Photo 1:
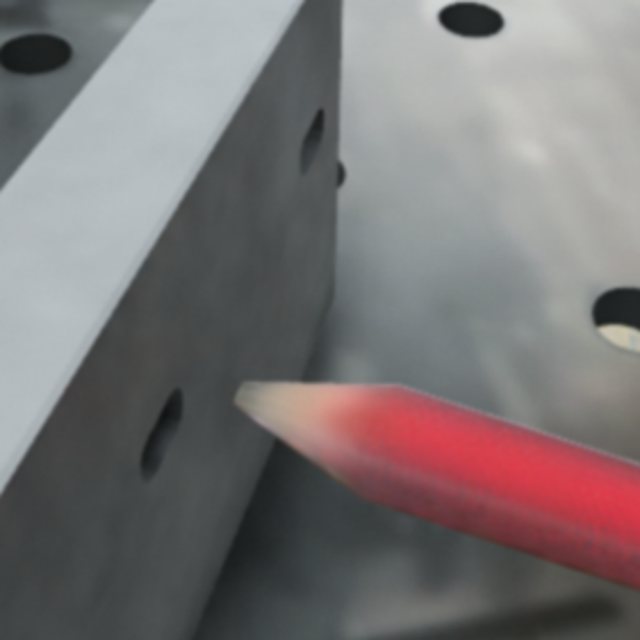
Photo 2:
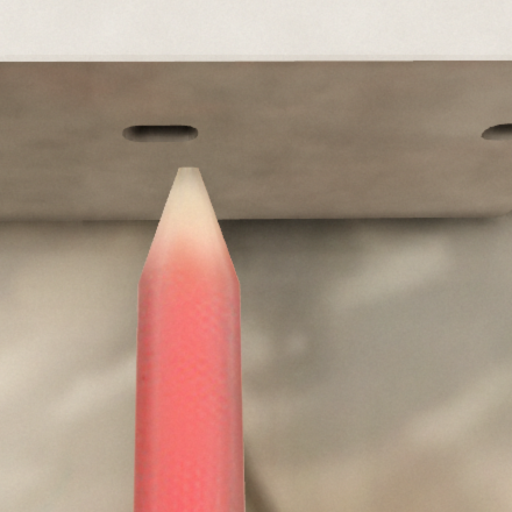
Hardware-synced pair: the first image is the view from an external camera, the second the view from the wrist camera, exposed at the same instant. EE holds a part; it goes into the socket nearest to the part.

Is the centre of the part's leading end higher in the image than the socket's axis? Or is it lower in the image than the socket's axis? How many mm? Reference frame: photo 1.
higher, 6 mm

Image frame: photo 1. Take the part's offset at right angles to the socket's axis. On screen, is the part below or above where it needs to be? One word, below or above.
above

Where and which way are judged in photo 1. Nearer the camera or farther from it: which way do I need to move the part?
Farther from it.

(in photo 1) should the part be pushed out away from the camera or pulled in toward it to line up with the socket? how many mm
pushed out away from the camera, 2 mm

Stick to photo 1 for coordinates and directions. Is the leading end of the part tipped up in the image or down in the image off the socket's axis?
up

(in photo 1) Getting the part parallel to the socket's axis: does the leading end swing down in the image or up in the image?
down
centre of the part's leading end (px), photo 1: x=238, y=393
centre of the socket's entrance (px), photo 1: x=162, y=435
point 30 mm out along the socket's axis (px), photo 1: x=449, y=506
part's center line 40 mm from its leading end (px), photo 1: x=622, y=520
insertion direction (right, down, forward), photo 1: [-0.97, -0.23, 0.11]
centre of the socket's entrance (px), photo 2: x=160, y=133
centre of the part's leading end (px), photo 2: x=188, y=168
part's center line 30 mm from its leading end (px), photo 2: x=189, y=413
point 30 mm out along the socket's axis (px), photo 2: x=160, y=355
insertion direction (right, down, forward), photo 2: [-0.02, -0.90, 0.44]
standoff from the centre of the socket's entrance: 7 mm
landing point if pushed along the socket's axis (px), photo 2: x=187, y=120
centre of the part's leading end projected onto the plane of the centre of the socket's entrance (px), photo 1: x=171, y=377

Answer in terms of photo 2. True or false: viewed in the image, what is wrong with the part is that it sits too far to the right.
True

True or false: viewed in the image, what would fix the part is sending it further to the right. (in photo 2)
False
